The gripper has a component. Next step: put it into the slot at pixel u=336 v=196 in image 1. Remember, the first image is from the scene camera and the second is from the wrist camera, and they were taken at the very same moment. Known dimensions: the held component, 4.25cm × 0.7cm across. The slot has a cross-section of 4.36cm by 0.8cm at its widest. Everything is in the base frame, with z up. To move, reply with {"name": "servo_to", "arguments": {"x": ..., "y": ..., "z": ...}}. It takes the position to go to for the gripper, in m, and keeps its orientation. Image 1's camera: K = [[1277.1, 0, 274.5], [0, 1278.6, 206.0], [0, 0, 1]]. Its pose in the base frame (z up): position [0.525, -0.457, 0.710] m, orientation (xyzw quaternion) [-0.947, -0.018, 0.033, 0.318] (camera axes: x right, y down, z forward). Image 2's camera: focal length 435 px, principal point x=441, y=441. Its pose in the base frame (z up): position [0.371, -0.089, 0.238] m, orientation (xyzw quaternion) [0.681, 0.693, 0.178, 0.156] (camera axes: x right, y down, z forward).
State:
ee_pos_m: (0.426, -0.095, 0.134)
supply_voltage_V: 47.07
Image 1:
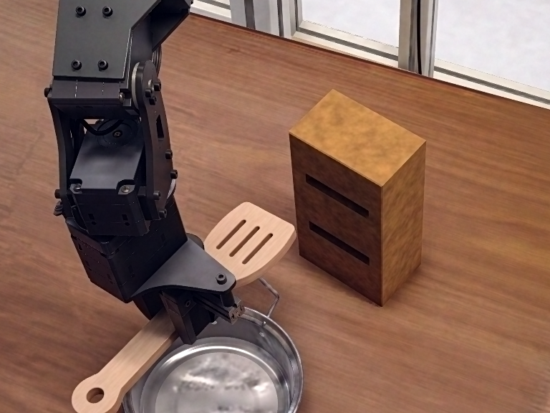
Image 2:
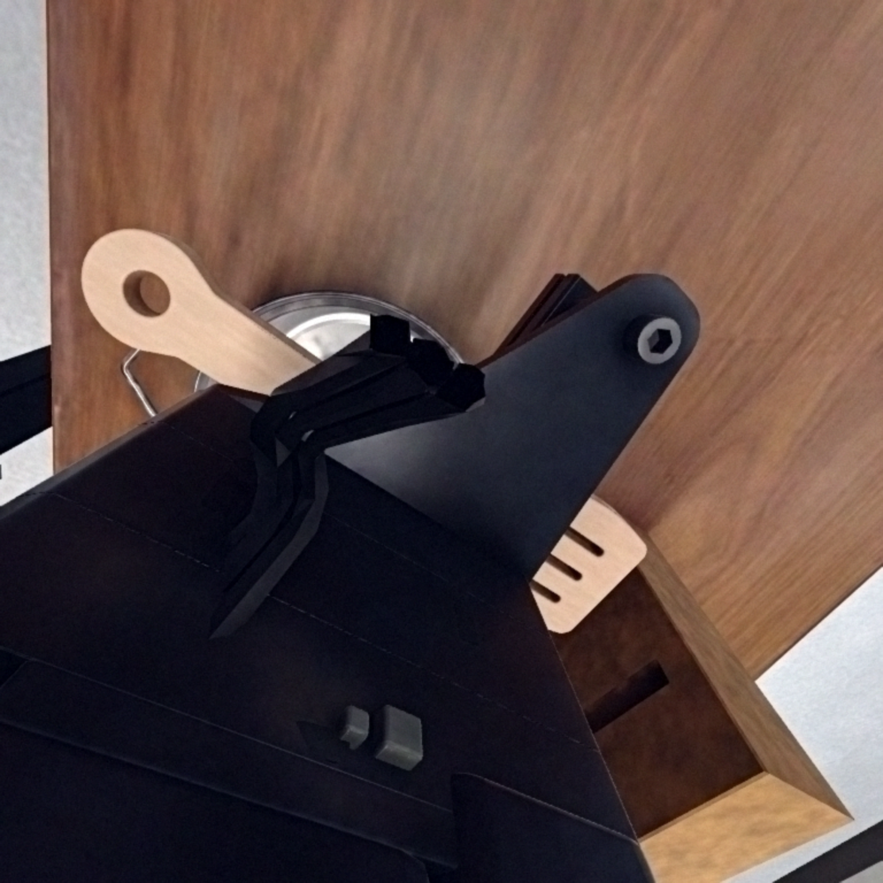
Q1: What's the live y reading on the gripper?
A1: -0.095
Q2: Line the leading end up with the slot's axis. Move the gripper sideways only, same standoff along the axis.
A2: {"name": "servo_to", "arguments": {"x": 0.447, "y": -0.111, "z": 0.149}}
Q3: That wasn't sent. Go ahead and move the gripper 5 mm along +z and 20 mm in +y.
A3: {"name": "servo_to", "arguments": {"x": 0.426, "y": -0.075, "z": 0.139}}
